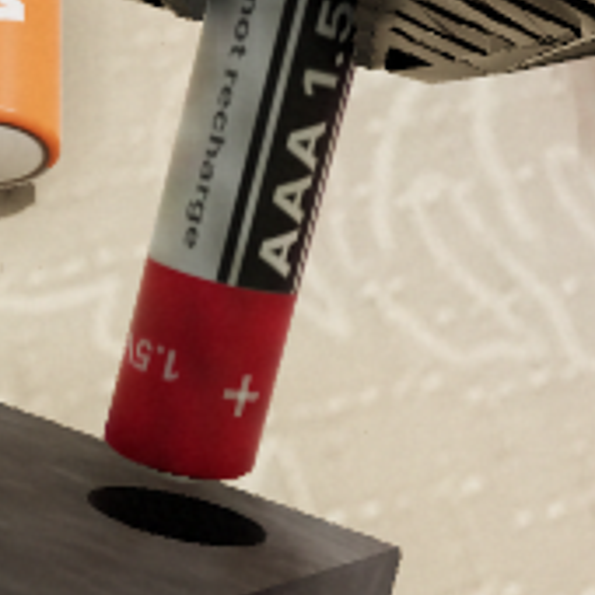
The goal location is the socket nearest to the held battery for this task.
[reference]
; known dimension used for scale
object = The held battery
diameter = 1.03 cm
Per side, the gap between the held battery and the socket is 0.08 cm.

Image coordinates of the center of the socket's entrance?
x=178, y=515
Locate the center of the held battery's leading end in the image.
x=173, y=473
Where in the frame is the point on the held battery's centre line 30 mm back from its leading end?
x=281, y=38
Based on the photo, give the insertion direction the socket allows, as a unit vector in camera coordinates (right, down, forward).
[-0.26, 0.96, 0.13]
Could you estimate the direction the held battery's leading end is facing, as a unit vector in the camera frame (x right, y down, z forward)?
[-0.26, 0.95, 0.15]
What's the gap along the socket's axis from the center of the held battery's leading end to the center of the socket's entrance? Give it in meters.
0.0016 m
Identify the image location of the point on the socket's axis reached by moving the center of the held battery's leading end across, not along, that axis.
x=183, y=493
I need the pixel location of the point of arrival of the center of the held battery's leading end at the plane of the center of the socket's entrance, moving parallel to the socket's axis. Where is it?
x=167, y=496
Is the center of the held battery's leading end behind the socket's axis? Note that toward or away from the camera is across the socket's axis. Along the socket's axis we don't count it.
yes
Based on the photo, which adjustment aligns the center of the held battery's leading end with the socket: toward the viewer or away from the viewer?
toward
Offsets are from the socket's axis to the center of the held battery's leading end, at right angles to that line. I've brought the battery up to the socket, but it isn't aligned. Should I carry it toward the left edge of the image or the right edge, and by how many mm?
The right edge, 1.0 mm
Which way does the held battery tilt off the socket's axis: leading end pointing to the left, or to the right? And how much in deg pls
0°
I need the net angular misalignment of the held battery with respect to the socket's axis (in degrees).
1°
